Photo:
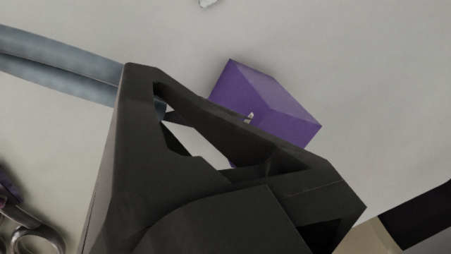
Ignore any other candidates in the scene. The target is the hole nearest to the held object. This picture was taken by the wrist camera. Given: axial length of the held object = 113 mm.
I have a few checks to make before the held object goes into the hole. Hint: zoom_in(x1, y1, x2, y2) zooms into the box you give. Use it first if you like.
zoom_in(210, 70, 310, 170)
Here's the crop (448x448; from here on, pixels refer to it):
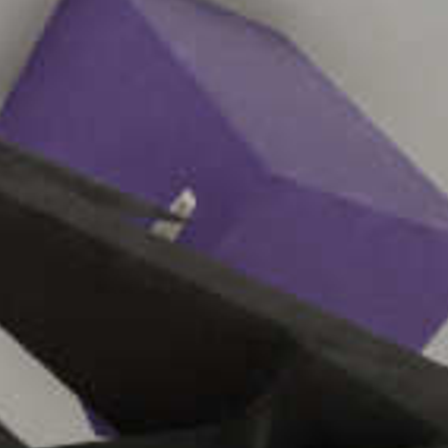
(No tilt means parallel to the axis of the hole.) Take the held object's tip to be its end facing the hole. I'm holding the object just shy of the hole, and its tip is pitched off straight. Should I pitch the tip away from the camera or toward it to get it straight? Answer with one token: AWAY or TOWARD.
AWAY
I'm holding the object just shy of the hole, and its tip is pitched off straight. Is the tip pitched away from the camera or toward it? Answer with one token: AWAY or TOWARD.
TOWARD
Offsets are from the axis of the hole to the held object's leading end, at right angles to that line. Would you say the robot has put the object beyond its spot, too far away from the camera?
No
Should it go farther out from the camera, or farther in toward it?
Farther out from the camera, 10 mm.
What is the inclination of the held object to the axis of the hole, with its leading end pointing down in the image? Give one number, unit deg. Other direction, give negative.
+3
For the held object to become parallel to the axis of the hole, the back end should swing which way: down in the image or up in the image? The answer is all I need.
Down
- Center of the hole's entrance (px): [149, 256]
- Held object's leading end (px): [159, 265]
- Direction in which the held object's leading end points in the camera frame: [0.85, 0.28, 0.44]
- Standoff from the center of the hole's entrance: 6 mm
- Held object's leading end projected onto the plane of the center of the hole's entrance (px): [198, 275]
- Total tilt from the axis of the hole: 7 degrees
